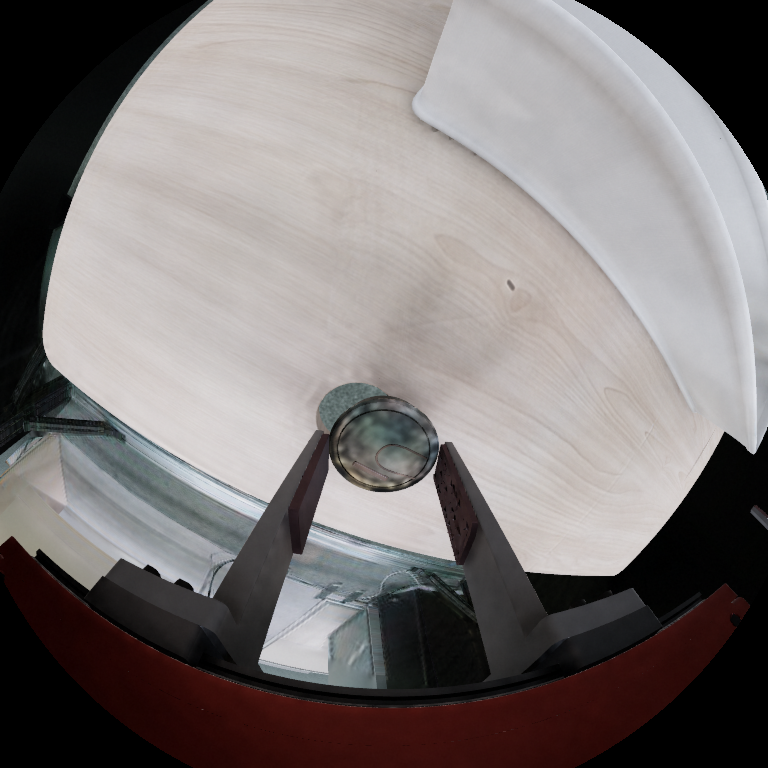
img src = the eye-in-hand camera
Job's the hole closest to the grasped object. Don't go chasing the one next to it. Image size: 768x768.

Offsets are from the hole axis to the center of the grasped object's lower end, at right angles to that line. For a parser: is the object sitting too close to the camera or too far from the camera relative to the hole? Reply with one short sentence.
It is too close to the camera.

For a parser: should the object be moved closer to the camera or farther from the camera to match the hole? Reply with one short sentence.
It should be moved farther from the camera.

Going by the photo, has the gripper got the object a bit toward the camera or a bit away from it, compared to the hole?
A bit toward the camera, 1.8 mm.

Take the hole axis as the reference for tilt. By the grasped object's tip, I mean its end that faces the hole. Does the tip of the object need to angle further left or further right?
Further left

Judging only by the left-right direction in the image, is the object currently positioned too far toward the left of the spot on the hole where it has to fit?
No
